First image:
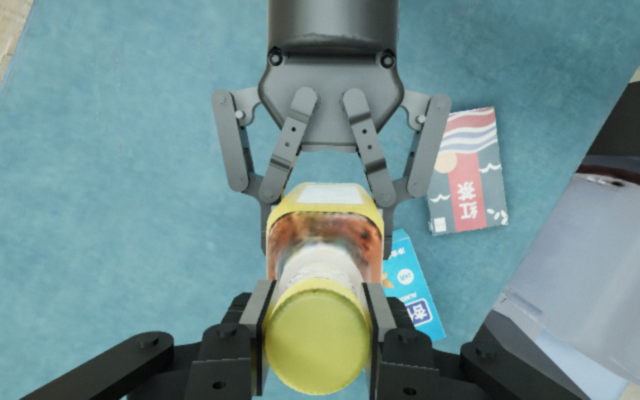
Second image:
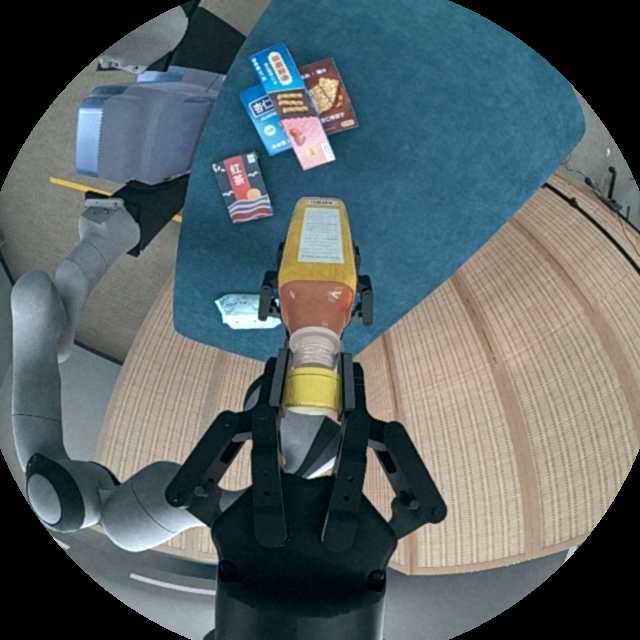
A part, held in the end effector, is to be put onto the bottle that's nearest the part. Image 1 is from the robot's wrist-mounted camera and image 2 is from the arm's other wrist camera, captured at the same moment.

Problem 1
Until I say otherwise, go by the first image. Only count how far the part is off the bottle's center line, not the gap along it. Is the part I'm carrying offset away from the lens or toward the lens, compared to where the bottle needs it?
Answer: It's offset away from the lens.

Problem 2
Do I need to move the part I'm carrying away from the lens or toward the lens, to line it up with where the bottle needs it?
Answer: I need to move it toward the lens.

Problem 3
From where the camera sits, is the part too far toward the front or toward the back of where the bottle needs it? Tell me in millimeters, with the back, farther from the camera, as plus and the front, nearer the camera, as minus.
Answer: +2.5 mm

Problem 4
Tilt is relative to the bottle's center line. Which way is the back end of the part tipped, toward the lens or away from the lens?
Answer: Toward the lens

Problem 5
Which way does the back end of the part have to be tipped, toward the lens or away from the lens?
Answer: Away from the lens

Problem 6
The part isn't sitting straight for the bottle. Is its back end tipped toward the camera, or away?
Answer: Toward
